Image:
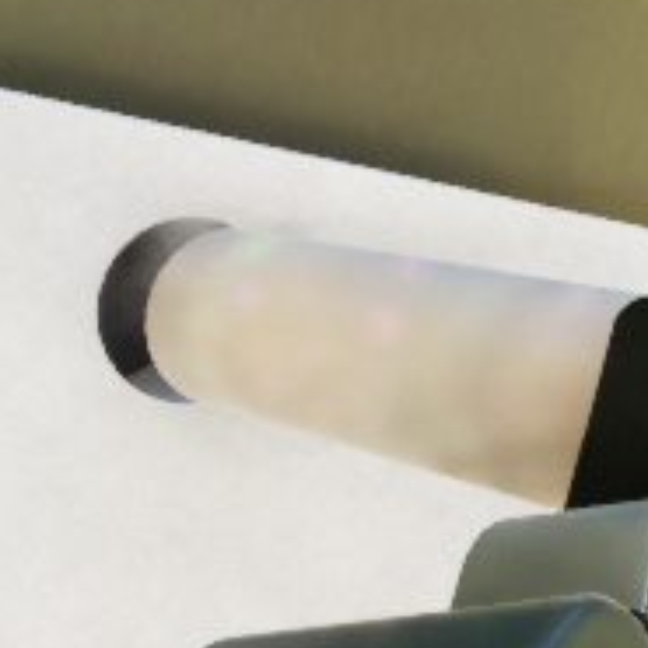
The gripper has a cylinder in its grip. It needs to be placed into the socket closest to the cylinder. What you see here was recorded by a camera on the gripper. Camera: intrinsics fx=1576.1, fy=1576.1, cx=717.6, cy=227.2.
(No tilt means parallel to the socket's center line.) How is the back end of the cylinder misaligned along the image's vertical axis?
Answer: Tilted down

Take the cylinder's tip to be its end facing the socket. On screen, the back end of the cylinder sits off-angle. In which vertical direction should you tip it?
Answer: Up

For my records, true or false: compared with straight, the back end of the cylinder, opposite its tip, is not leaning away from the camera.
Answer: False

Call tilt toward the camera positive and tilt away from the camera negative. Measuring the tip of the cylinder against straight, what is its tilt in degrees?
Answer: +10°

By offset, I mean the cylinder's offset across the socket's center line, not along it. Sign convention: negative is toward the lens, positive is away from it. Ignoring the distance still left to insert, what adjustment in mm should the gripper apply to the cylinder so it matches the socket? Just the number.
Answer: -3.3

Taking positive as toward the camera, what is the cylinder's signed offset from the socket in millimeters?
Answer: -3.3 mm
